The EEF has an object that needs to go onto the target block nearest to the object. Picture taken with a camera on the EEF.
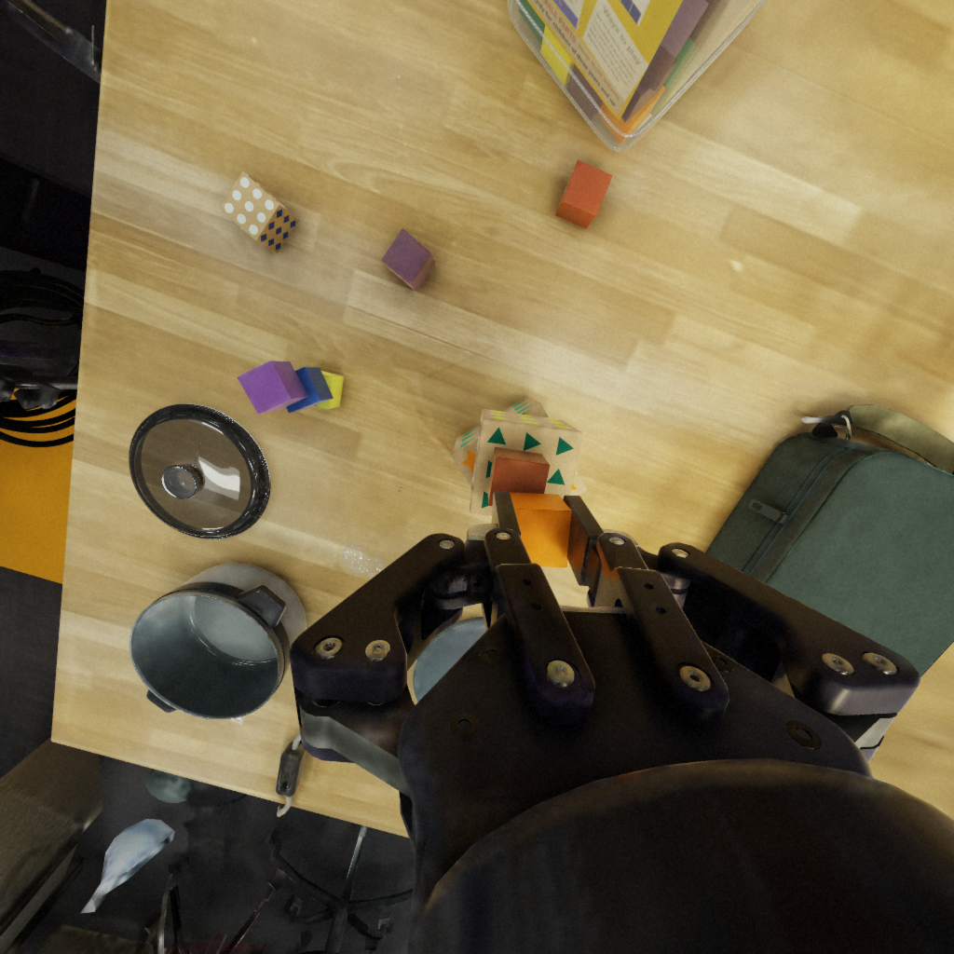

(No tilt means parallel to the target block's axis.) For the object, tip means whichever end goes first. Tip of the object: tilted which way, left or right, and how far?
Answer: 3° to the left
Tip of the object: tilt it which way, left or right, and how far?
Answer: 3° to the right
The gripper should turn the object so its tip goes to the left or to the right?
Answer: So the tip goes to the right.
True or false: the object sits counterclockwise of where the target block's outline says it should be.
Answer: True.
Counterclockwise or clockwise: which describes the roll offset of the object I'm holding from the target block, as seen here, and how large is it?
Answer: Counterclockwise, 6°.
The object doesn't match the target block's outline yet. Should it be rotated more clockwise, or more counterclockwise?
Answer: It should be rotated more clockwise.
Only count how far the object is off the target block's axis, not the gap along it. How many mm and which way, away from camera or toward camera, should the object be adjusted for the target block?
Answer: 16 mm toward the camera.
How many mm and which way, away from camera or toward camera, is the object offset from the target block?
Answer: 16 mm away from the camera.
